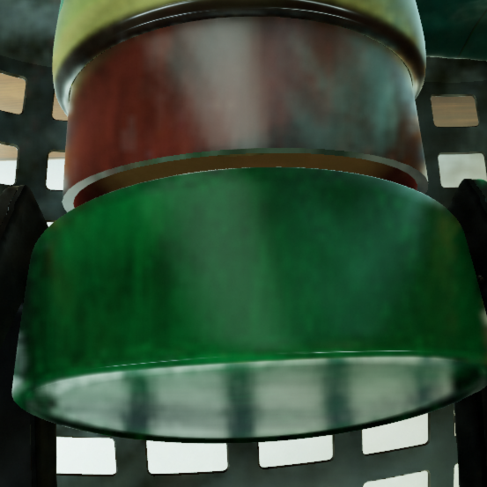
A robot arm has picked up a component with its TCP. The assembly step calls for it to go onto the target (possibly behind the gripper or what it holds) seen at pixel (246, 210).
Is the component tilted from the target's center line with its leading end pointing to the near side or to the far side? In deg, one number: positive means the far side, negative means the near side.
17

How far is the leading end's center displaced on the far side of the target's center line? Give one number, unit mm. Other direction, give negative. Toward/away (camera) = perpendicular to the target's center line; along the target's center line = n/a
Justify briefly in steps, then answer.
Leading end at (250, 289), target at (246, 210)
Gap along the axis ≈ 13.2 mm
Pushed straight on, it lands at (245, 206)
Its miss has a component of 3.5 px to the near side
Scale that way ≈ 1.47 px/mm
Offset = 3.5 / 1.47 = 2.4 mm
Final answer: -2.4
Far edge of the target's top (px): (247, 242)
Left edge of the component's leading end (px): (43, 293)
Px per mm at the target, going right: 6.1
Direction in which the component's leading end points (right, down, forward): [-0.05, -0.79, 0.61]
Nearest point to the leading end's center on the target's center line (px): (250, 290)
